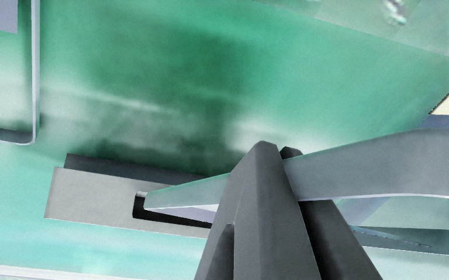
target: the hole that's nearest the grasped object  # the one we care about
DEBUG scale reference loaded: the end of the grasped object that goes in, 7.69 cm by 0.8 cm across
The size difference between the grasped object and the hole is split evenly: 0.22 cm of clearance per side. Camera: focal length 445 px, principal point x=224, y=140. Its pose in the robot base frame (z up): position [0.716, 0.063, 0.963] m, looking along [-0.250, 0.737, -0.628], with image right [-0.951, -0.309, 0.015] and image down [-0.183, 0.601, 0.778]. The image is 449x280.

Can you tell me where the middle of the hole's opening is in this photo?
x=218, y=216
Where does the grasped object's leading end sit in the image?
x=220, y=216
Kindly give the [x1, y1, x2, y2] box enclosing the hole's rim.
[131, 190, 297, 240]
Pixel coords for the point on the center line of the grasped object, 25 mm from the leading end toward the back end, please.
x=241, y=218
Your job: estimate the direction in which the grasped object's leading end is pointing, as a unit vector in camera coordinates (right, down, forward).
[-0.35, 0.14, 0.93]
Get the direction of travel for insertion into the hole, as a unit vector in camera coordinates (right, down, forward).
[-0.28, 0.17, 0.94]
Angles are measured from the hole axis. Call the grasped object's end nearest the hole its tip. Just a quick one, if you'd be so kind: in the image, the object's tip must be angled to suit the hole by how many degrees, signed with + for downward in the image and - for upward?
+2°
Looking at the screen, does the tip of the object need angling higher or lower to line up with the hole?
Lower
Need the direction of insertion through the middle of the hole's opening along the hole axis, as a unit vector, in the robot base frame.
[0.00, 0.89, -0.46]
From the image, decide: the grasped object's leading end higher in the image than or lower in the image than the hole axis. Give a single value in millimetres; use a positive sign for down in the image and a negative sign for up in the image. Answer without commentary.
0.2
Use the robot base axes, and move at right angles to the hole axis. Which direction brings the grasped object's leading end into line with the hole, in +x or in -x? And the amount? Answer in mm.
0.1 mm -x
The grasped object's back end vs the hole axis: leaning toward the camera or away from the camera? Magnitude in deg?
4° away
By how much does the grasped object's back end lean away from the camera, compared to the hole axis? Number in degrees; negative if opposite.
4
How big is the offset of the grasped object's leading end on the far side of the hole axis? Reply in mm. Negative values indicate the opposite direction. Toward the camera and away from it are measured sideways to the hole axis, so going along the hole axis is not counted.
-0.1
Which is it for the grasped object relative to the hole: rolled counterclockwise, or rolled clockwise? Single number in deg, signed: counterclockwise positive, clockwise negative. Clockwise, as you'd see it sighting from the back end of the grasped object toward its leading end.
-3
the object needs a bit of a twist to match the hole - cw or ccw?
ccw
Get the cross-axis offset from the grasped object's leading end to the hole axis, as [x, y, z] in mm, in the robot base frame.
[-0.1, -0.1, -0.1]
